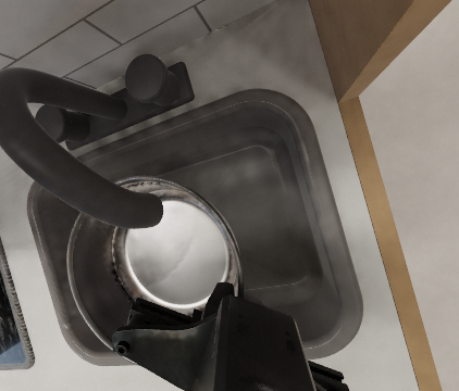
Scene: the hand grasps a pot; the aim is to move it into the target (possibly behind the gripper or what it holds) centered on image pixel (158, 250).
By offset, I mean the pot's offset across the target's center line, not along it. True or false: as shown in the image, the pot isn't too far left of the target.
True
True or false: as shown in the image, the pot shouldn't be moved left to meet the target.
False
